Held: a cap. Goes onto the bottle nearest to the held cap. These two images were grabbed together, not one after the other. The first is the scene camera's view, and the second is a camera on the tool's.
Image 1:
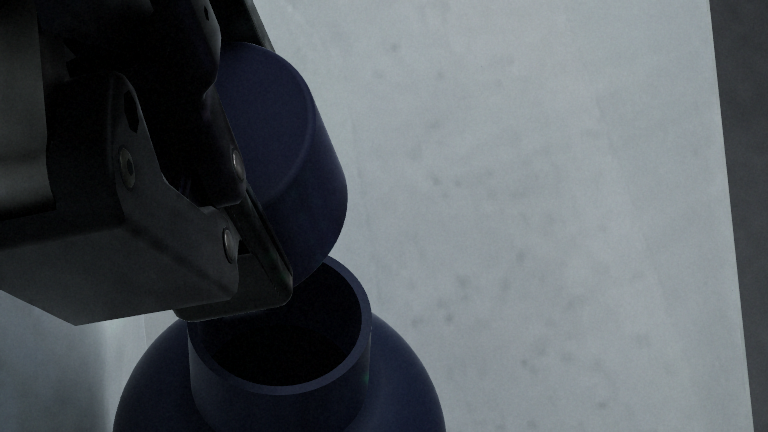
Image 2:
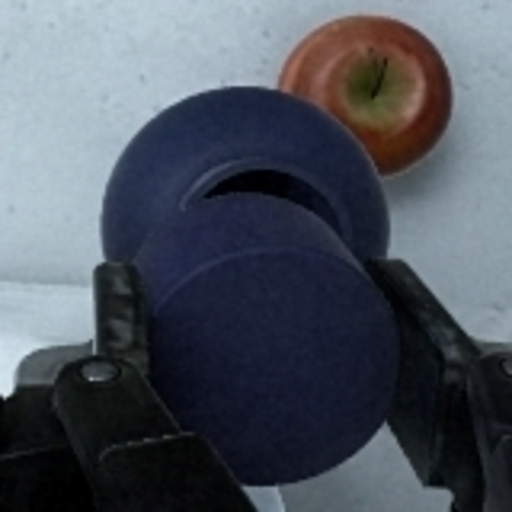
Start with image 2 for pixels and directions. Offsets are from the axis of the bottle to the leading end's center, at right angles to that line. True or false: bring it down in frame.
False

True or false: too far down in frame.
True

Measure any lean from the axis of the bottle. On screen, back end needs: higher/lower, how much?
Higher, 14.5°

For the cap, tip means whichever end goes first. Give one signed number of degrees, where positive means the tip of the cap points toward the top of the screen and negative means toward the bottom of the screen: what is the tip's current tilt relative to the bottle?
14.5

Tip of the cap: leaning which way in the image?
Left

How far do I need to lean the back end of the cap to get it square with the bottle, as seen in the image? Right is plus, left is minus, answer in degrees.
-4.7°

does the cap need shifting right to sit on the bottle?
yes

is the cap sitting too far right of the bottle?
no
